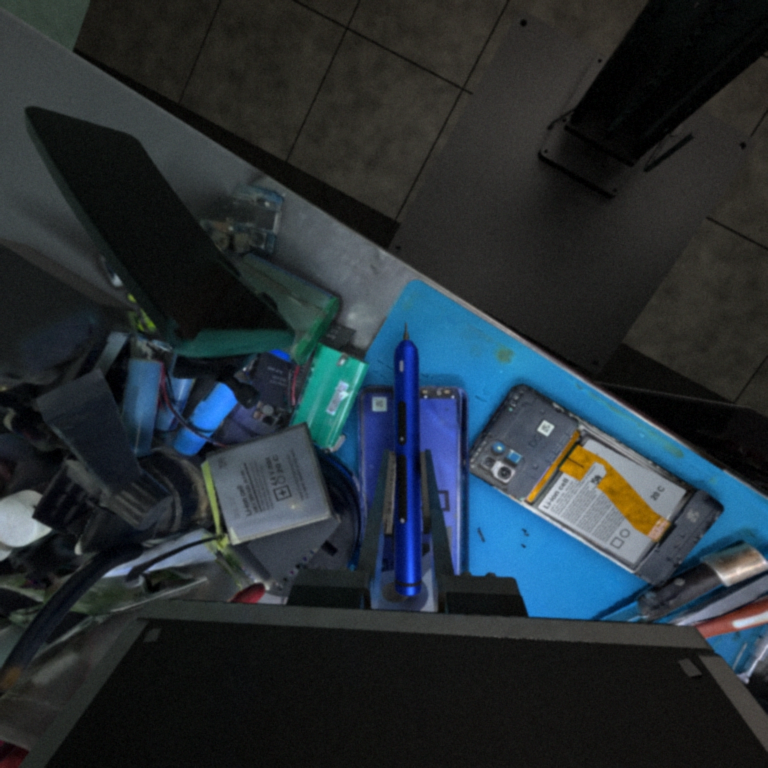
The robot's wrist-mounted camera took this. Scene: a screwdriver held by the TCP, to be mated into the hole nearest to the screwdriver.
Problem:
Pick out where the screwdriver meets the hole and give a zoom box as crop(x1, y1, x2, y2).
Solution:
crop(320, 430, 510, 620)
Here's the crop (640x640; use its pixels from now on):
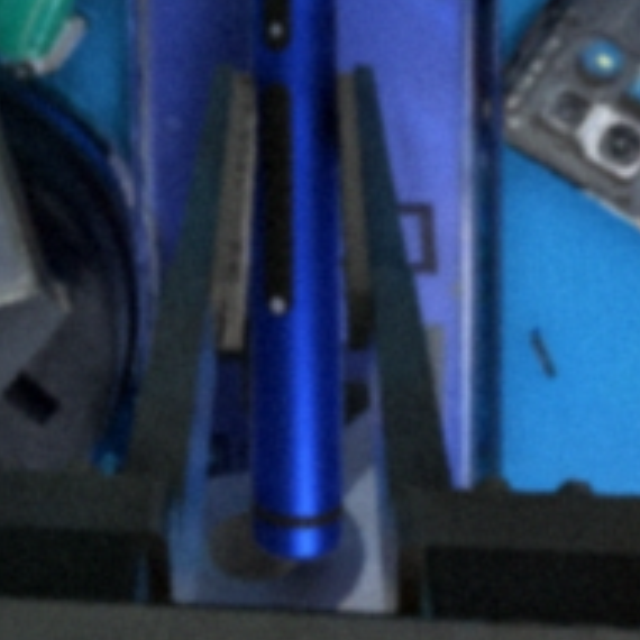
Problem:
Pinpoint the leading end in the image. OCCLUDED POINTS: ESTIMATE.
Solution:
[297, 541]
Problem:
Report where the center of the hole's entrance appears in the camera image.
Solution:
[254, 545]
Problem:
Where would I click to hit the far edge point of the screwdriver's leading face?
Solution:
[296, 519]
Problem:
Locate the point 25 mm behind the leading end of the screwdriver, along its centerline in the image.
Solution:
[296, 392]
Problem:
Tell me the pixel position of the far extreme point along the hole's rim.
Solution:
[254, 511]
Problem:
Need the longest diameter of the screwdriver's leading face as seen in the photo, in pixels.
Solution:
92
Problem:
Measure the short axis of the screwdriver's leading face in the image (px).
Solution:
47
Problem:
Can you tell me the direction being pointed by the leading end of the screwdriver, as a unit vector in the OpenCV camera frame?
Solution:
[0.00, 0.99, -0.12]
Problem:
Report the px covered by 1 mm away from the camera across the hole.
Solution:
4.1
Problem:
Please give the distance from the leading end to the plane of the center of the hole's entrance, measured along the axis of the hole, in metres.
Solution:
0.004
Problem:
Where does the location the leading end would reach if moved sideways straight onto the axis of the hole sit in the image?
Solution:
[254, 523]
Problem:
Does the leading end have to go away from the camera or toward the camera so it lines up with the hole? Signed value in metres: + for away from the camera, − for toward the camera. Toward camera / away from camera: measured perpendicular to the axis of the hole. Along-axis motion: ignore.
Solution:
0.004
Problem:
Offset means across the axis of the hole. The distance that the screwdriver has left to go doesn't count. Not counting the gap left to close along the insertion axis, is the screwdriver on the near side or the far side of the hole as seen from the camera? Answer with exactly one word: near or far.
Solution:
near
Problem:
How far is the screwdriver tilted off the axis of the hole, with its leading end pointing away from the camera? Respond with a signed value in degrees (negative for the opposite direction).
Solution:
-13
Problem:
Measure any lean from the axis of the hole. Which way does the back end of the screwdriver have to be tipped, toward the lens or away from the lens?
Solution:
Toward the lens
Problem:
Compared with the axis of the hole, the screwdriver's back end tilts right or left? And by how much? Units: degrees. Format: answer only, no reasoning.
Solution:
1 degree right
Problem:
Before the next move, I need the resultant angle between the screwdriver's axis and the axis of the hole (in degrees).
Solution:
13
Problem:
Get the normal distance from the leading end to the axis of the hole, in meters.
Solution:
0.009
